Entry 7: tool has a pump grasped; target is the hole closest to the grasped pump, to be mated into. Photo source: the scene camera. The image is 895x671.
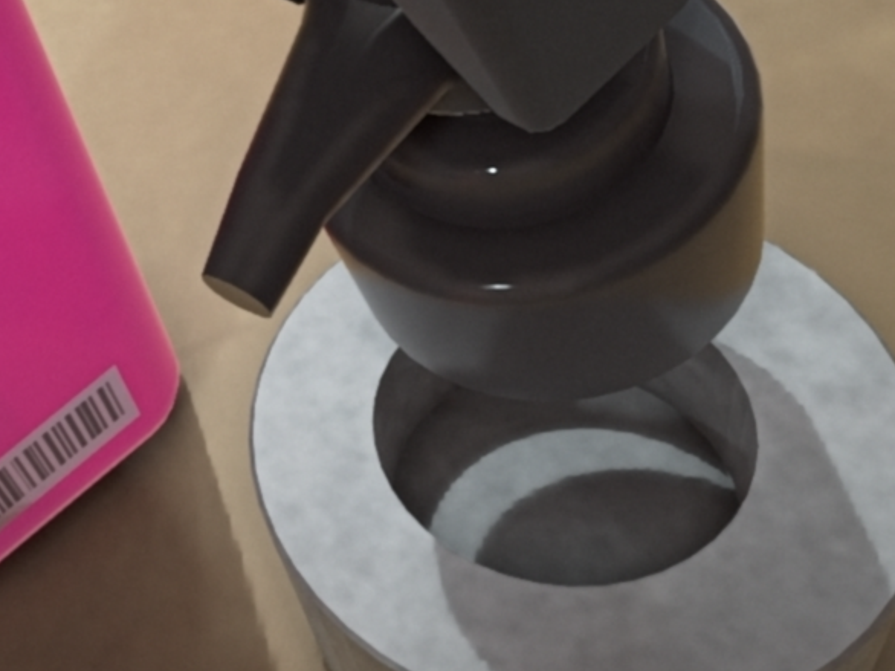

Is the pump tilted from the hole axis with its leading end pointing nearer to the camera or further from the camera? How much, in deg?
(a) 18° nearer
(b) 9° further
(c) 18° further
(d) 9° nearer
b
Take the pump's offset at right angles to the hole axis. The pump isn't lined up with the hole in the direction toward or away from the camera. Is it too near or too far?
Too far
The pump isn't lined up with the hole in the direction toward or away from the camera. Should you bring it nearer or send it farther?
Nearer
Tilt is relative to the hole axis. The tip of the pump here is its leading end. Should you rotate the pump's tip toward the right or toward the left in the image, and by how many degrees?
Toward the left, 6°
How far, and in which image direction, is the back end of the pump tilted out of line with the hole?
6° to the left
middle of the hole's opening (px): (552, 420)
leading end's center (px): (542, 227)
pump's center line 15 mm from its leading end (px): (519, 147)
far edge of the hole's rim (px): (545, 279)
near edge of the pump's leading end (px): (554, 401)
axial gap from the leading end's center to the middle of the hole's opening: 24 mm
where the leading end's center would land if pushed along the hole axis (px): (549, 358)
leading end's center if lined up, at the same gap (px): (546, 293)
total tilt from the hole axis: 10°
